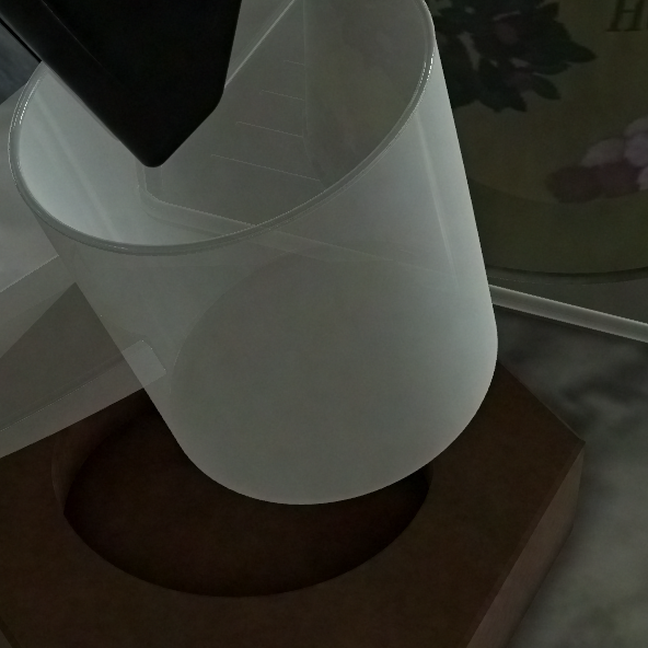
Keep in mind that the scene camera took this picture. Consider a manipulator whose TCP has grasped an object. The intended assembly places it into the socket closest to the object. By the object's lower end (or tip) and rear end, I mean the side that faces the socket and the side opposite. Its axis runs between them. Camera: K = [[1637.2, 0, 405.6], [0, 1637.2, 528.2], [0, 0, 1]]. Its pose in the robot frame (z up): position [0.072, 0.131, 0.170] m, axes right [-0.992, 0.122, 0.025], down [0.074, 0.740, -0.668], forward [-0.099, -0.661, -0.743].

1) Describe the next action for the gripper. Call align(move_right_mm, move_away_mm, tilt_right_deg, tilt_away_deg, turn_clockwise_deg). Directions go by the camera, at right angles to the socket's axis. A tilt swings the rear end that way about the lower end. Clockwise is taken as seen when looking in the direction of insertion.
align(-11.7, -5.6, 14, 7, 0)

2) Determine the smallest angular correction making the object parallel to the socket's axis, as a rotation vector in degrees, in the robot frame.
[6, -14, 0]

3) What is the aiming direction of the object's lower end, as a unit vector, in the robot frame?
[-0.24, -0.11, -0.96]

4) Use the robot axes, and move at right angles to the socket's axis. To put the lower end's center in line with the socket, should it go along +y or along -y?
+y
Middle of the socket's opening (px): [244, 451]
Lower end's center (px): [332, 370]
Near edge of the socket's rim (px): [246, 597]
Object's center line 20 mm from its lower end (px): [291, 265]
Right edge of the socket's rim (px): [434, 444]
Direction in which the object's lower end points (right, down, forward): [0.21, 0.54, 0.81]
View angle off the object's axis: 42°
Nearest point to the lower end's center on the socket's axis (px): [241, 403]
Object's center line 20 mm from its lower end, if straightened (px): [330, 246]
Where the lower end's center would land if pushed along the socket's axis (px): [332, 417]
